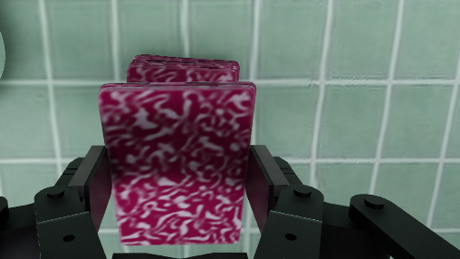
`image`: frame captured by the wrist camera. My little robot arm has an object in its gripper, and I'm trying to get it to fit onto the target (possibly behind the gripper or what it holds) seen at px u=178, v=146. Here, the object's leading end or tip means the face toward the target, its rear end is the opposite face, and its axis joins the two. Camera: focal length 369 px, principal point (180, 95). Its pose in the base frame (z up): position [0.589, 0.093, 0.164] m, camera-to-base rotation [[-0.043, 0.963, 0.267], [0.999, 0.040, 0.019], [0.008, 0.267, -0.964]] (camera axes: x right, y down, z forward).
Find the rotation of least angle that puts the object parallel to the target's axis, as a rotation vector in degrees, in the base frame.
[1, -16, 0]
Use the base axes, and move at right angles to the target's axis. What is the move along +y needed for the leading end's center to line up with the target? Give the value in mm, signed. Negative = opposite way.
+0.2
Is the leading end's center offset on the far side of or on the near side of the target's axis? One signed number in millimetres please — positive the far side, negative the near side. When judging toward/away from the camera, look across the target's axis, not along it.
-7.4
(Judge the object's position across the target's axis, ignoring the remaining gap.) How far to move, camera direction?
7.4 mm away from the camera.
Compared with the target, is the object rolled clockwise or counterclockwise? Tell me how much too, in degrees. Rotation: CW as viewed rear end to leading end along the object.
counterclockwise, 3°
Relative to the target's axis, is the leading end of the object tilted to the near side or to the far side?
near side
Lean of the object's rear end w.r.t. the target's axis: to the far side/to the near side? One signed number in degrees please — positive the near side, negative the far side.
-16
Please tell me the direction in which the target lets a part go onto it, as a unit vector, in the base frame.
[0.00, 0.00, -1.00]
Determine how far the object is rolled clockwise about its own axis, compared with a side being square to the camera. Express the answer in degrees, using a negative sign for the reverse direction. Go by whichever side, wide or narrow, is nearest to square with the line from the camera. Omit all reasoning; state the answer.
0
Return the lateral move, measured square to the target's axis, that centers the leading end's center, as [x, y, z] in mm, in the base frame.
[7.4, 0.2, 0.0]
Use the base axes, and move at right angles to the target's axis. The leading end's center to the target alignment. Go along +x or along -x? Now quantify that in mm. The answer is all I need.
+x, 7.4 mm
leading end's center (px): (179, 173)
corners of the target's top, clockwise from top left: (125, 64), (238, 69), (225, 219), (125, 216)
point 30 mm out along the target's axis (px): (178, 172)
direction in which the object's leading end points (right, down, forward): [-0.01, -0.53, 0.85]
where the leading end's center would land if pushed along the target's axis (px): (178, 134)
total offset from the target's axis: 7.4 mm
